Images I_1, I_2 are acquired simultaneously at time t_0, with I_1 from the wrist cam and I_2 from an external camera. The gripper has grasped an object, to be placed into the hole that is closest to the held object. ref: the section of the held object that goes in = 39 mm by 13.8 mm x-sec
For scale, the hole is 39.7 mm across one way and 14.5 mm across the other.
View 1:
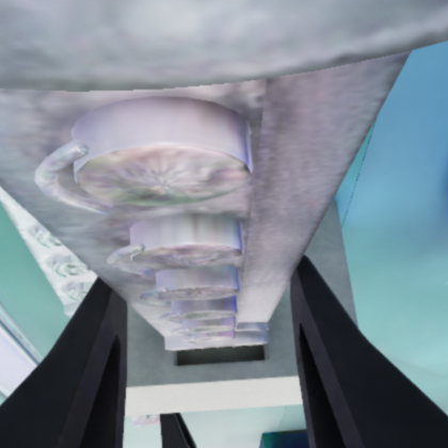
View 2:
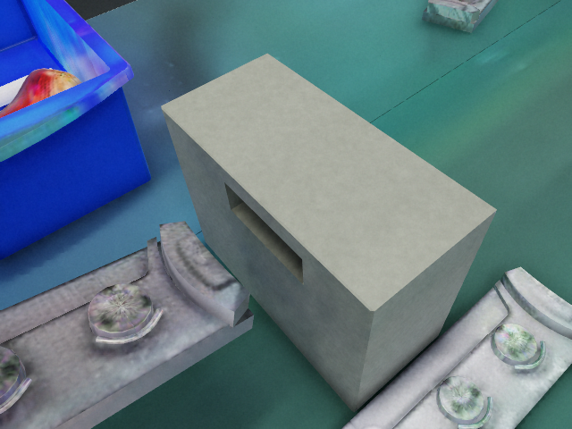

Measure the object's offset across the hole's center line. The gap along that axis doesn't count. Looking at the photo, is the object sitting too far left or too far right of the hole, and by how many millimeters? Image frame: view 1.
Too far left, 1.7 mm
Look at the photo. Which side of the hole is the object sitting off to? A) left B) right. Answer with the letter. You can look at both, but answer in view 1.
A
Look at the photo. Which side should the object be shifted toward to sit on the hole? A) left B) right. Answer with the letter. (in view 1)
B
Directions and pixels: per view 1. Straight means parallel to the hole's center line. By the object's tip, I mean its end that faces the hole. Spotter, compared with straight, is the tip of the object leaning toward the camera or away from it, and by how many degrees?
Away from the camera, 14°
